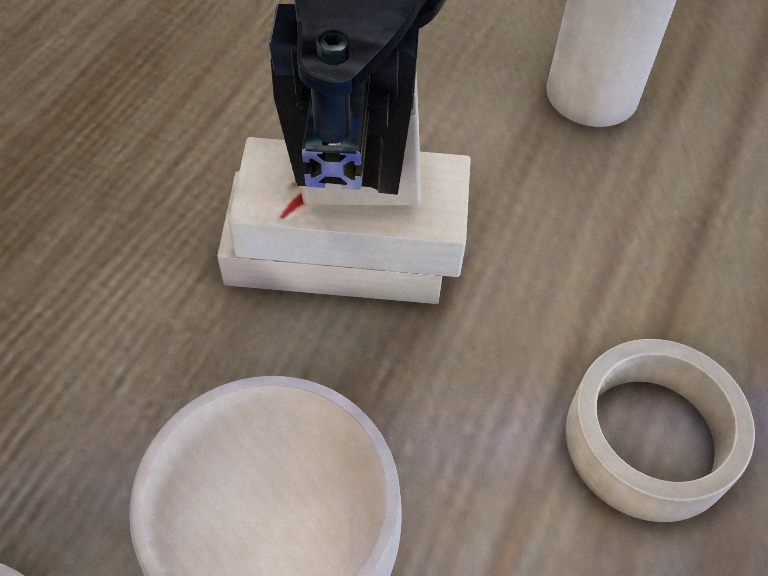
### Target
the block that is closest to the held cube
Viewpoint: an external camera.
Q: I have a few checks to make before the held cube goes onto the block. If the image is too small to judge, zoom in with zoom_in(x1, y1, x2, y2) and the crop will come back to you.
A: zoom_in(160, 0, 580, 420)
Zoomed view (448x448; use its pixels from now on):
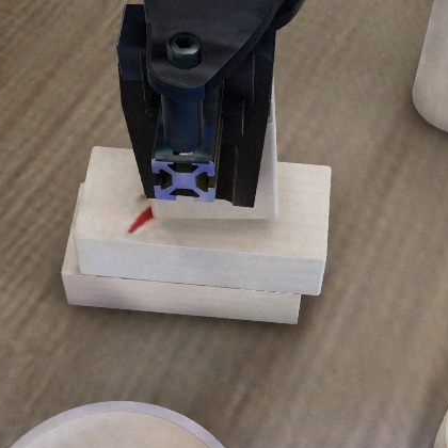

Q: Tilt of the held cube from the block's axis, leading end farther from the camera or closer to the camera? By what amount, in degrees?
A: 0°

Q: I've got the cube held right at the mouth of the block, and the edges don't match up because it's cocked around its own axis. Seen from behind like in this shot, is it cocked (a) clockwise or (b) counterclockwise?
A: b

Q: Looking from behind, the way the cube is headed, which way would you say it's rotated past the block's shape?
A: Counterclockwise.

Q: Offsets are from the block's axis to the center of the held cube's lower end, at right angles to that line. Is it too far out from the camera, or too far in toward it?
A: Too far out from the camera, 5 mm.

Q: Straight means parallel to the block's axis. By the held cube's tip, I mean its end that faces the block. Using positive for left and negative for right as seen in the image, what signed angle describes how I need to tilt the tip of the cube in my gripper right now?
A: 5°

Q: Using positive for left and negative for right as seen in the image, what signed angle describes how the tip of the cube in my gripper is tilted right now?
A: -5°

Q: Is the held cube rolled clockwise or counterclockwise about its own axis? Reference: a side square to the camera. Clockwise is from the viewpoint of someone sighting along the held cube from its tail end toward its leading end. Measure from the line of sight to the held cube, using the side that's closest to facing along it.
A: clockwise
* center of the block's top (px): (205, 199)
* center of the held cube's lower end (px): (216, 173)
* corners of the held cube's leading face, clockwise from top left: (159, 130), (280, 128), (277, 220), (148, 220)
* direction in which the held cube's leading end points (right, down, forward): [0.06, 0.55, 0.84]
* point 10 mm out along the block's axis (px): (205, 172)
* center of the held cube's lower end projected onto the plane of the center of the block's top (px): (216, 183)
